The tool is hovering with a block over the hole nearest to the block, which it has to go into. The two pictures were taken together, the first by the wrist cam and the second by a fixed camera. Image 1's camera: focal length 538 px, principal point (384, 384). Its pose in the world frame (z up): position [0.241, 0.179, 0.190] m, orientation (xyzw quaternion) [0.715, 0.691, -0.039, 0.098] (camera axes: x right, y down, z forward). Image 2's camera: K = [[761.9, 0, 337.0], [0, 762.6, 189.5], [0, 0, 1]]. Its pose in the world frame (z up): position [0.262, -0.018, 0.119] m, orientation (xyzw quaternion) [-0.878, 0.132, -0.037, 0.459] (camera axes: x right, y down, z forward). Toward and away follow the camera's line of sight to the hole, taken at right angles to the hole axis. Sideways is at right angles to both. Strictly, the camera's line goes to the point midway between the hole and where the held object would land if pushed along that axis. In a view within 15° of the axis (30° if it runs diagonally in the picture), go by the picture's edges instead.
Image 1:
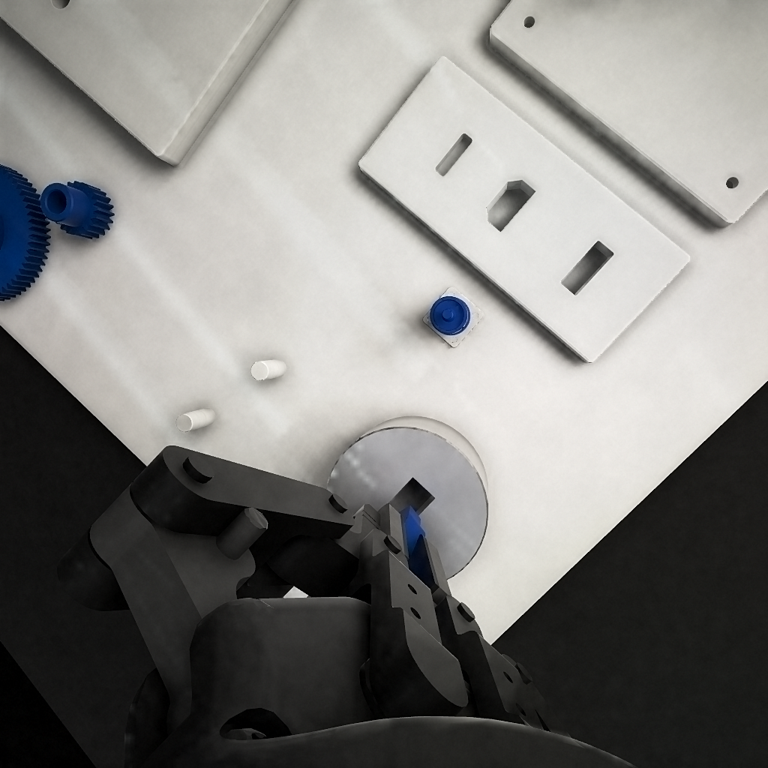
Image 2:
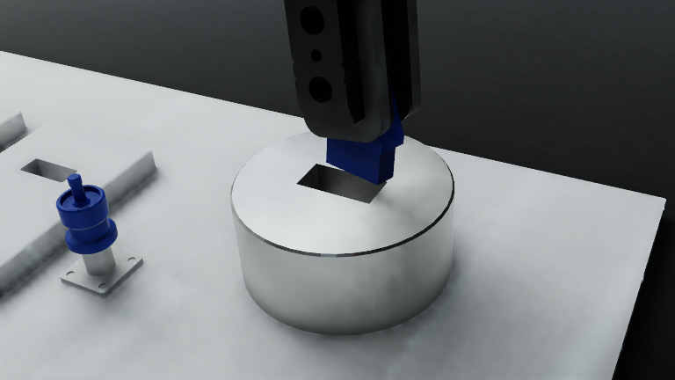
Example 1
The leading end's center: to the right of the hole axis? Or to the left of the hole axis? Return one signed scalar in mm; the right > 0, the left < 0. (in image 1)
-0.2
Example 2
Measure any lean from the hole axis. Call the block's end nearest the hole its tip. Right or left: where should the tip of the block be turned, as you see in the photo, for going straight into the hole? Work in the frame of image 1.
right
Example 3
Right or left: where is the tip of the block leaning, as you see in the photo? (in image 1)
left
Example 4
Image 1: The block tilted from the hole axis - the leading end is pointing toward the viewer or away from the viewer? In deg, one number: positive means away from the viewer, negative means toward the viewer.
-4
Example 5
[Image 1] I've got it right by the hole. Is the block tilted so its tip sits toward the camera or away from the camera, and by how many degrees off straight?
Tip toward the camera, 4°
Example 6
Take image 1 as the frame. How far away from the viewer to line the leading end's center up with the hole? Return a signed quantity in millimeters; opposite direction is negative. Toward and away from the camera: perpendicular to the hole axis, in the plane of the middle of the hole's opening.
-5.0
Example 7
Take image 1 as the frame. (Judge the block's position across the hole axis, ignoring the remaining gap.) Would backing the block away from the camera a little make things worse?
Yes
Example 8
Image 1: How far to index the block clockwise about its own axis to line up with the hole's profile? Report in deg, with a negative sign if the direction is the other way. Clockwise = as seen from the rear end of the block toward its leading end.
-13
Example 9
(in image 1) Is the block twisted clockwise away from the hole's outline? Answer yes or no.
Yes
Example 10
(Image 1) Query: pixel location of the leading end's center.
(395, 525)
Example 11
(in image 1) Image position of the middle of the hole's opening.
(403, 509)
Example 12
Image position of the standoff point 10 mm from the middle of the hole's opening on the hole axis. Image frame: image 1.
(399, 518)
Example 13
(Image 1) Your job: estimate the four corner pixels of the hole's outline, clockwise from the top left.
(412, 477), (435, 498), (394, 540), (372, 519)
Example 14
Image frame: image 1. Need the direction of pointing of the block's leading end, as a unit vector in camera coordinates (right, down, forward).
[0.10, -0.20, 0.97]
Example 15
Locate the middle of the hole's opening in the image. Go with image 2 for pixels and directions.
(341, 182)
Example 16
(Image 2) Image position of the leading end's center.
(359, 169)
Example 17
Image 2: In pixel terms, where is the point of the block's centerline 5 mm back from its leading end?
(360, 152)
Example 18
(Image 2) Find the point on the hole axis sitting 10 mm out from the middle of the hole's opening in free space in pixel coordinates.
(339, 151)
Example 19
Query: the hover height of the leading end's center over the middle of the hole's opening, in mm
4.9 mm
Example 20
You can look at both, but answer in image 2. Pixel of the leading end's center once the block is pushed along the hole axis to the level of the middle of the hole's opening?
(359, 184)
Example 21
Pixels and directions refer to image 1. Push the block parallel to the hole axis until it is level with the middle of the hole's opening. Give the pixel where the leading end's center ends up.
(397, 520)
